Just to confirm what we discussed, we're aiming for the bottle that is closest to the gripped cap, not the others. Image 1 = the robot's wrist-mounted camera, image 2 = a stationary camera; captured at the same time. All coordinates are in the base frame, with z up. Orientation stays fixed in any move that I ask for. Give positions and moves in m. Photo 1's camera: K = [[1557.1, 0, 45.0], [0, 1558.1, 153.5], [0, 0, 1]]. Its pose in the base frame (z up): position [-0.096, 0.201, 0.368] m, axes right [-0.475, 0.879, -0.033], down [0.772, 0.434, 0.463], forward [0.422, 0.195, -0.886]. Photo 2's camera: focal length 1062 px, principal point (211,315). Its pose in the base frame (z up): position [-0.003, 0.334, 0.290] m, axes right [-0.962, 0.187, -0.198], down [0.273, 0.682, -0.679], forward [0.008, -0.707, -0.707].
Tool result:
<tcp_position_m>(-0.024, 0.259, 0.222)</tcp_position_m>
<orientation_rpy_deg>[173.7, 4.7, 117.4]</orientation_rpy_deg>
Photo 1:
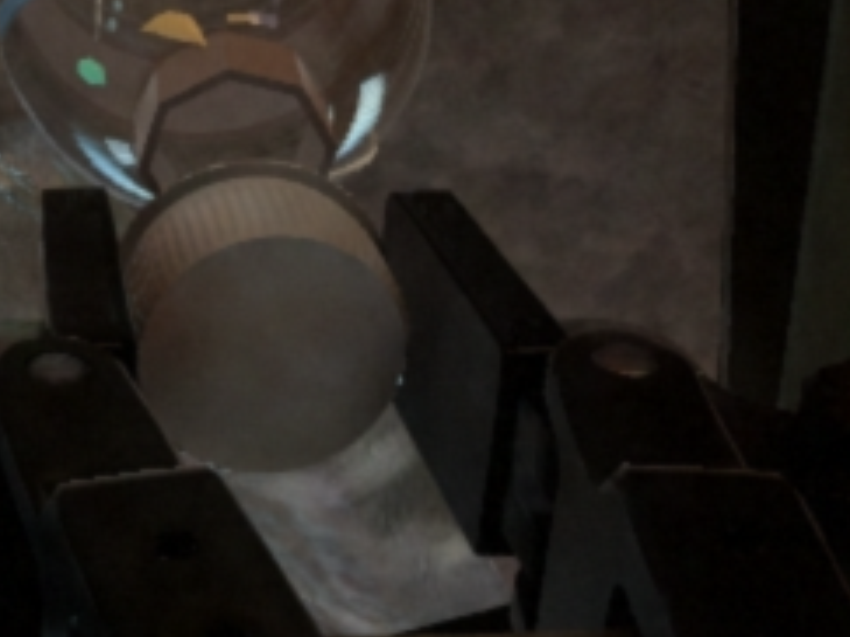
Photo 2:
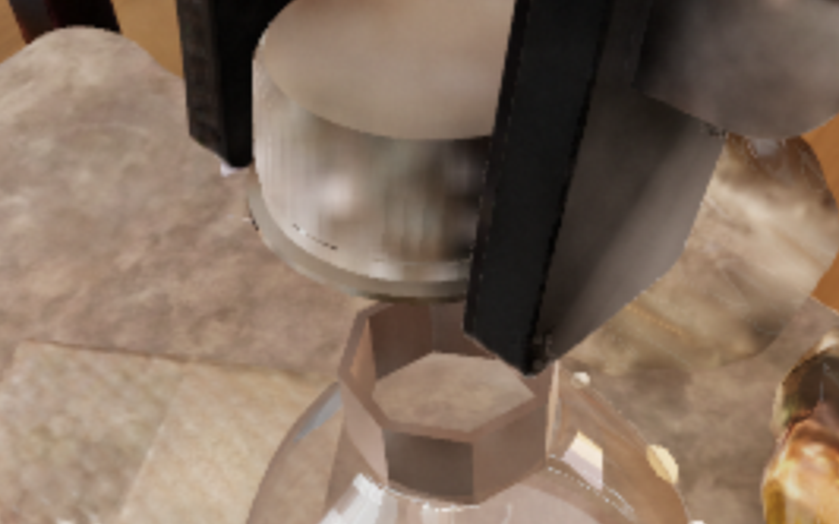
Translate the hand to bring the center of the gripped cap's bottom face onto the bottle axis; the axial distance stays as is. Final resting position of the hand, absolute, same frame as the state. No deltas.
(-0.027, 0.258, 0.222)
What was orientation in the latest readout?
[173.7, 4.7, 117.4]
